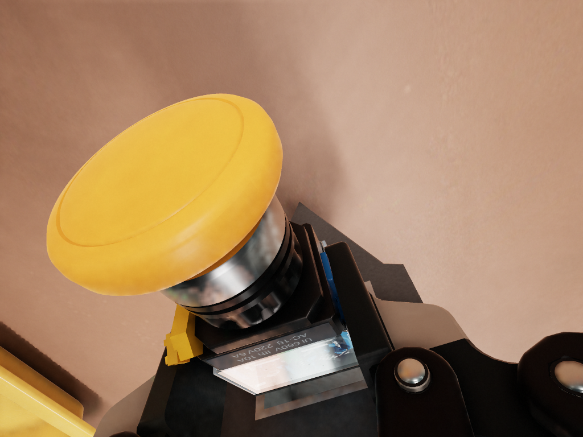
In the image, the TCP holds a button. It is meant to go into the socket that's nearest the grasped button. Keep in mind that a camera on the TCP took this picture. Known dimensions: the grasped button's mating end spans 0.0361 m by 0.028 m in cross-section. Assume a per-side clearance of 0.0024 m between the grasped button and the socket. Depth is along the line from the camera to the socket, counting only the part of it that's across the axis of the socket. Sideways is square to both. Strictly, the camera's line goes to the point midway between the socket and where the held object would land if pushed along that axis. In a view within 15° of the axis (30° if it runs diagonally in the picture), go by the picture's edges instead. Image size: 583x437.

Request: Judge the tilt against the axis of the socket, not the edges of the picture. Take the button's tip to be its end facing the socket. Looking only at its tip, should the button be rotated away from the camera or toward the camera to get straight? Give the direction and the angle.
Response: Toward the camera, 15.4°

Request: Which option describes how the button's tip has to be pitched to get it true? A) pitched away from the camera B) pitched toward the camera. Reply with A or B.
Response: B

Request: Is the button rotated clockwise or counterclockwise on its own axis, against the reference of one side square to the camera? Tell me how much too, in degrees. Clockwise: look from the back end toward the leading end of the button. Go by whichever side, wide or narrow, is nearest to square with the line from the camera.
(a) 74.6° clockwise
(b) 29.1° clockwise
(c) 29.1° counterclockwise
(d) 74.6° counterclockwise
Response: b

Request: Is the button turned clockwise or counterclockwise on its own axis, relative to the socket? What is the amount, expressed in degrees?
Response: 0.9° counterclockwise

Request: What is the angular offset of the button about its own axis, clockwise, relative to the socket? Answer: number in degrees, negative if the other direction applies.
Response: -0.9

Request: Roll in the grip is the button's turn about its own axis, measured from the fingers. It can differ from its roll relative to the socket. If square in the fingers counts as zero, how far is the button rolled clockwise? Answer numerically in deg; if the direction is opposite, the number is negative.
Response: 1.1
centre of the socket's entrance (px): [318, 343]
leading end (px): [303, 335]
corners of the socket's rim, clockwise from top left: [266, 322], [363, 287], [390, 371], [264, 409]
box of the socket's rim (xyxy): [264, 287, 390, 409]
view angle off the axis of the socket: 38.9°
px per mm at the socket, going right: 3.0
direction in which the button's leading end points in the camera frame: [0.33, 0.61, 0.72]
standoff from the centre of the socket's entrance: 8 mm
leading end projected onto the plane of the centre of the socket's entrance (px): [312, 348]
